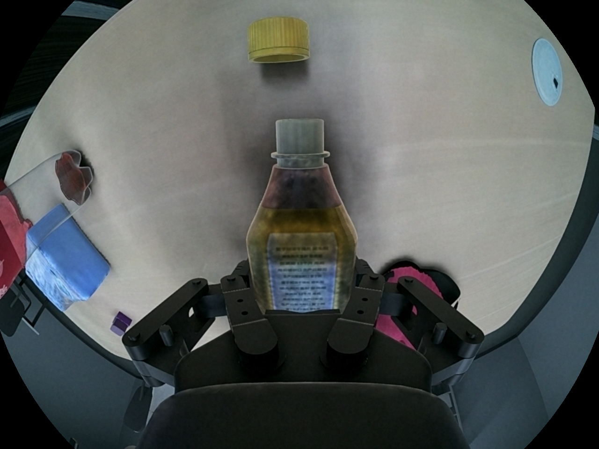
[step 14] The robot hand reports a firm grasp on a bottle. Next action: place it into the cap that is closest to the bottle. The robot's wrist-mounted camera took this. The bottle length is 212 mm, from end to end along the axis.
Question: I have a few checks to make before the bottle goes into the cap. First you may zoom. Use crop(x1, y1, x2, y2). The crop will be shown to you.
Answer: crop(110, 0, 420, 310)
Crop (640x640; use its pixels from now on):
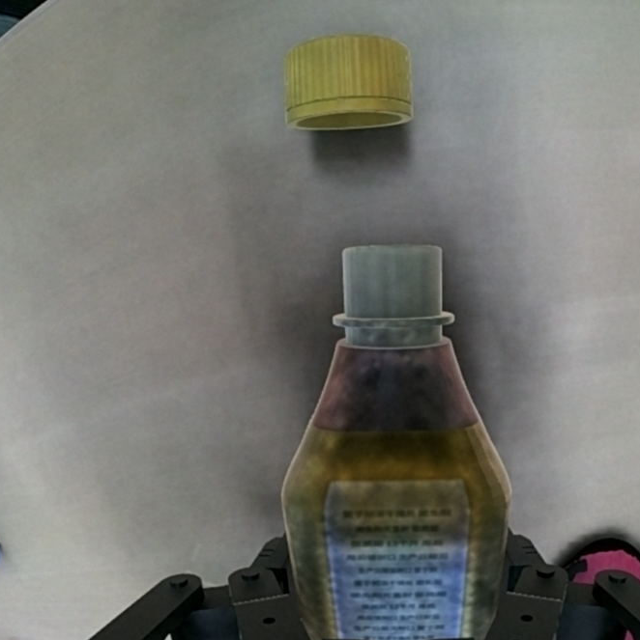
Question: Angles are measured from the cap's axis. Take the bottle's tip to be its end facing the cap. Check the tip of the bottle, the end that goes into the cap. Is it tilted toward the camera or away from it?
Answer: Away from it
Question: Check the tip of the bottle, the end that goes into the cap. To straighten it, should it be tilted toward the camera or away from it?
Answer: Toward the camera
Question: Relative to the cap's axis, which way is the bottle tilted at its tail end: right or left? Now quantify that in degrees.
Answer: left, 1°
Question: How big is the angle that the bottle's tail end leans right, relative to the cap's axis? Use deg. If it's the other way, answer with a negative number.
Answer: -1
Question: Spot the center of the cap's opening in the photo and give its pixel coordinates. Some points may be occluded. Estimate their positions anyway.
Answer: [349, 120]
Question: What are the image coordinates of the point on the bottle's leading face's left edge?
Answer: [342, 249]
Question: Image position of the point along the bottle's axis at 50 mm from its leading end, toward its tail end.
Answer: [395, 427]
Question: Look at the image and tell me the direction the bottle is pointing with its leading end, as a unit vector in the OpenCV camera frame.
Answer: [-0.02, -0.91, -0.41]
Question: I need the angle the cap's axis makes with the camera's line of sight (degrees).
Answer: 81°
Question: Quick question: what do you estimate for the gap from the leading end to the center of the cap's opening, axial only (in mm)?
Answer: 34.2 mm
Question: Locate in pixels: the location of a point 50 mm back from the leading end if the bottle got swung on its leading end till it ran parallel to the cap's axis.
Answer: [396, 414]
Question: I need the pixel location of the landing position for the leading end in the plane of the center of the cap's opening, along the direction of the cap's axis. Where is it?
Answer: [388, 120]
